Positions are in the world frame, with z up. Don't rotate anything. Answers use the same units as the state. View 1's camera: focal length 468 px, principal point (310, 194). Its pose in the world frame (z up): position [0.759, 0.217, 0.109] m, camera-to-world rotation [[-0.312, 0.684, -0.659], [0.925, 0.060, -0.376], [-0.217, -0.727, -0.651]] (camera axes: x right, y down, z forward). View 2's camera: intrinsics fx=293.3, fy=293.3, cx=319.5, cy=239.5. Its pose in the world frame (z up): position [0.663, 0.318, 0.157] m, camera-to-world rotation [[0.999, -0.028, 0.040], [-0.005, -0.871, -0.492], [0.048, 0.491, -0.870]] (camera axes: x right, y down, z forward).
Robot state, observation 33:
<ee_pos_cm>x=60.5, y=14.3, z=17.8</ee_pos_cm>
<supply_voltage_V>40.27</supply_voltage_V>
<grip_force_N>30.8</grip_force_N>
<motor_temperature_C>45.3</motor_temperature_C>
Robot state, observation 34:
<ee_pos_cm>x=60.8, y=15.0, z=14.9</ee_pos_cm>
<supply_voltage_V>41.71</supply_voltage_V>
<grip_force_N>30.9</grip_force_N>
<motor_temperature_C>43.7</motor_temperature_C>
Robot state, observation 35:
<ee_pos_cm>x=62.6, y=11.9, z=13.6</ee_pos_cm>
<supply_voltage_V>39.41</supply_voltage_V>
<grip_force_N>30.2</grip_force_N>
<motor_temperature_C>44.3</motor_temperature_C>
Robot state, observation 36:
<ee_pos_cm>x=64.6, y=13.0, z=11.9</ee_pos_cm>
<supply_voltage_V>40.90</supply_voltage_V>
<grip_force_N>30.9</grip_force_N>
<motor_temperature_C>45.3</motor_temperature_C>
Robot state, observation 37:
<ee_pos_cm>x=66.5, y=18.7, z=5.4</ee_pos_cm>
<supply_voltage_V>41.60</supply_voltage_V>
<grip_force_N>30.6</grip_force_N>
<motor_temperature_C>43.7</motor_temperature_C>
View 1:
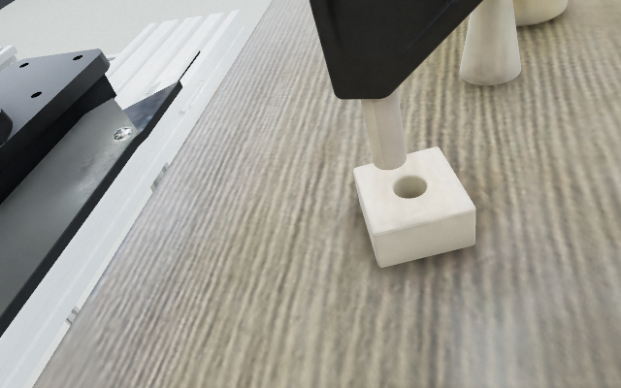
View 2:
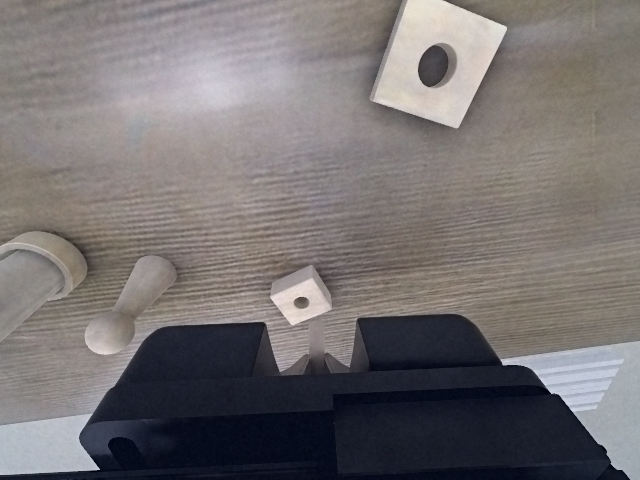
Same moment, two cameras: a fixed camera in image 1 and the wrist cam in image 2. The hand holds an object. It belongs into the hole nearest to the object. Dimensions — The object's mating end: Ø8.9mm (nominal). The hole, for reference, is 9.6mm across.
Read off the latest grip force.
30.6 N

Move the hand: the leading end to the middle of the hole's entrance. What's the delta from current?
x=-0.8, y=0.2, z=-1.6

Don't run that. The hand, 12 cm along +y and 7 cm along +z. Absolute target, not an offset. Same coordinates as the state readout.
x=66.5, y=30.7, z=12.4
